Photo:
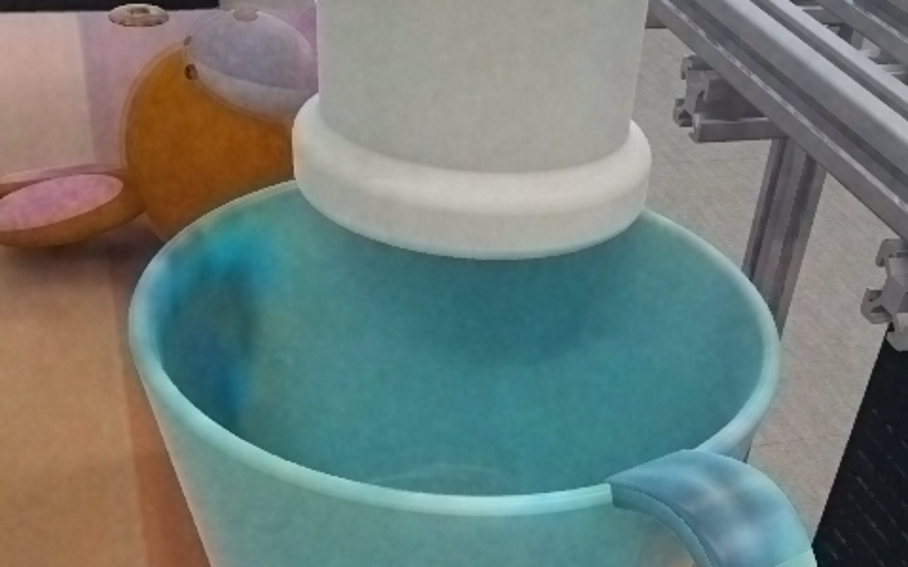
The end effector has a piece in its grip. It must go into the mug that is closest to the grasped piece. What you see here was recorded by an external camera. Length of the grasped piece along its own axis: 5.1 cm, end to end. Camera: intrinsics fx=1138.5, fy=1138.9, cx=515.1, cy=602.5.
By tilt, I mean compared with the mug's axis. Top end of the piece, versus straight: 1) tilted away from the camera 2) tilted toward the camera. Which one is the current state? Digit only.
1

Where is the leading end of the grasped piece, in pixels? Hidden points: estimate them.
(471, 186)

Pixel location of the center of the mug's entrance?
(462, 301)

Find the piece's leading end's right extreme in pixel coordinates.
(643, 200)

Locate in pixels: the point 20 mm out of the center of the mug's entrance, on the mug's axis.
(474, 74)

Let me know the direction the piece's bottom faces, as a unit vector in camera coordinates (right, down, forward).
[-0.09, 0.74, 0.66]

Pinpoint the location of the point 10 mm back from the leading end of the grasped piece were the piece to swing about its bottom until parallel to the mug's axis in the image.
(477, 63)

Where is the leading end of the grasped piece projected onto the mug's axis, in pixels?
(468, 186)

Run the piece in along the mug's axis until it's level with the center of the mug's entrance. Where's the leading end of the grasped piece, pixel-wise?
(465, 301)
